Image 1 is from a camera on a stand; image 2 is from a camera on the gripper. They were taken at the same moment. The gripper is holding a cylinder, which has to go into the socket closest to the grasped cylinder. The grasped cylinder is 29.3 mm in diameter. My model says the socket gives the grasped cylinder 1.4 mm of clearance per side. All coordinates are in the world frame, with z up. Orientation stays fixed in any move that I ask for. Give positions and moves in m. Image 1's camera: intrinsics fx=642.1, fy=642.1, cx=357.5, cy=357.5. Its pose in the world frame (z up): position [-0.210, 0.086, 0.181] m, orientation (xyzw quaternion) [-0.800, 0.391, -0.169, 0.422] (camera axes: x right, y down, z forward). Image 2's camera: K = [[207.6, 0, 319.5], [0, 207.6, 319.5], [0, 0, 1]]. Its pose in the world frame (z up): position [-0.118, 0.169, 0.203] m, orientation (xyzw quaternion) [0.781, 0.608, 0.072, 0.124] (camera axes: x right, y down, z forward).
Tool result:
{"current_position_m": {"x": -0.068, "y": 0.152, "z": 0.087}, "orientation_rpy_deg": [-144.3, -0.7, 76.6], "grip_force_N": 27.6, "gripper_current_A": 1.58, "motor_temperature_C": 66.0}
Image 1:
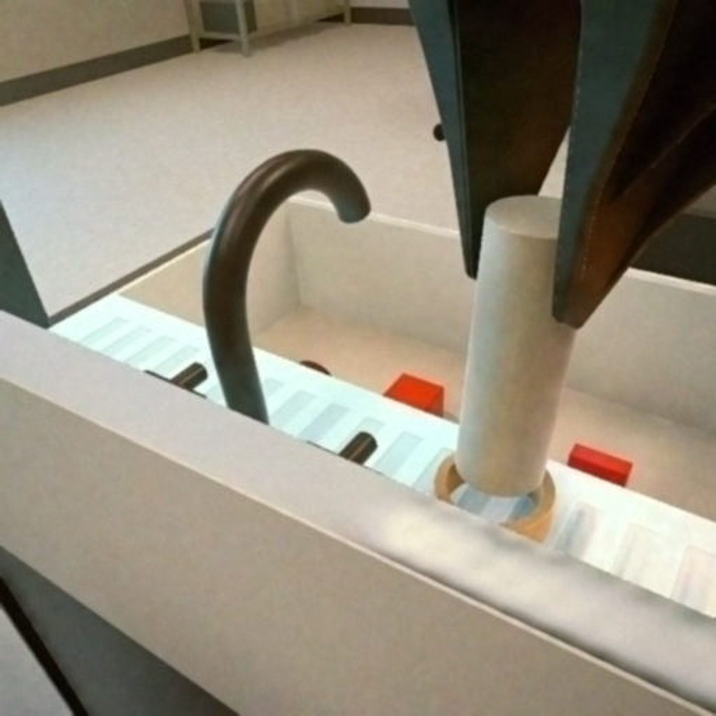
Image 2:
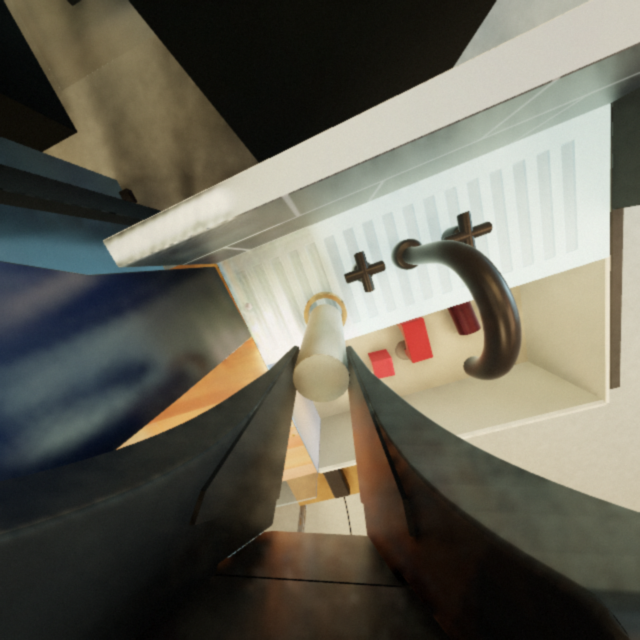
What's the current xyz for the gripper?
{"x": -0.068, "y": 0.152, "z": 0.087}

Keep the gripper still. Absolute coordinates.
{"x": -0.068, "y": 0.152, "z": 0.087}
